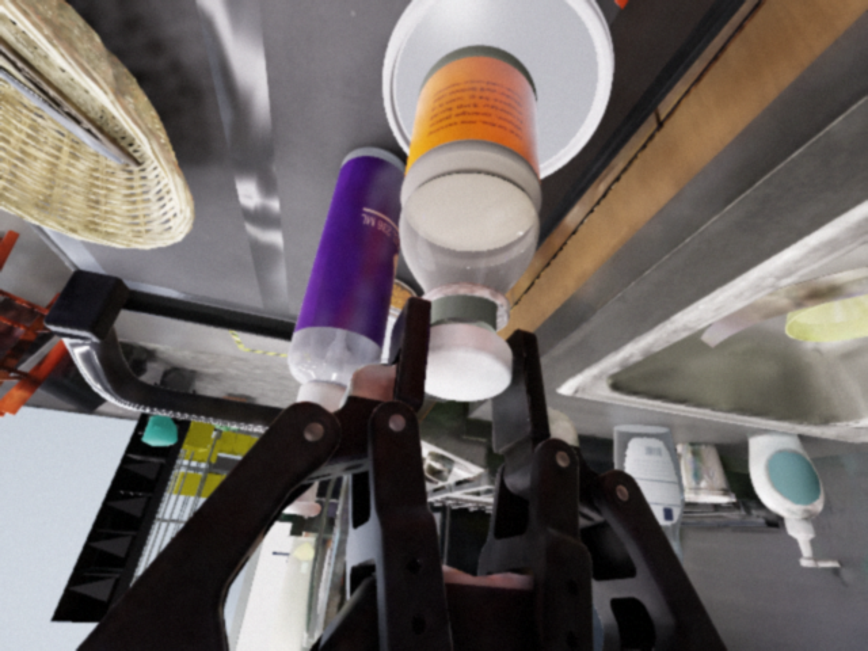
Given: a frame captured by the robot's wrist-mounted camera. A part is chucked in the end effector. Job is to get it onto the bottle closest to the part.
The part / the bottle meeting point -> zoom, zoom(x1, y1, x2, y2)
zoom(350, 190, 580, 420)
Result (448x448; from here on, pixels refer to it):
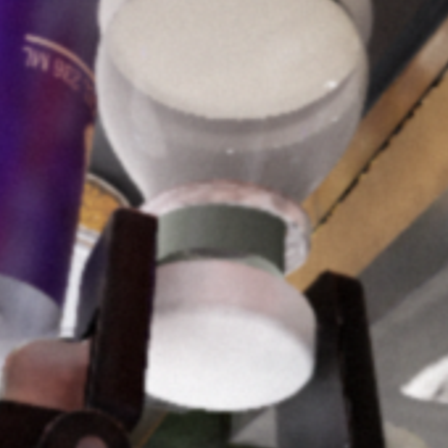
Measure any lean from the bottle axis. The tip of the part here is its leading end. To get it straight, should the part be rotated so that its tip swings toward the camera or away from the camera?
Toward the camera
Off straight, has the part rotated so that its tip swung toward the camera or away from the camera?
Away from the camera
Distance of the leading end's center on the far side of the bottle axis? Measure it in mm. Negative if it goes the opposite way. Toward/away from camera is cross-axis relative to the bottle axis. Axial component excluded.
-9.8
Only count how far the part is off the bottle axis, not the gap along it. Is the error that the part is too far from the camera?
No
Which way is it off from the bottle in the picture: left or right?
Left
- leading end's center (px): (213, 319)
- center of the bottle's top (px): (222, 249)
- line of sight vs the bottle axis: 61.1 degrees
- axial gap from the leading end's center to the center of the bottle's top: 19.5 mm
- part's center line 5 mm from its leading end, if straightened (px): (211, 345)
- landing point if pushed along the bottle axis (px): (219, 223)
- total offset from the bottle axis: 9.9 mm
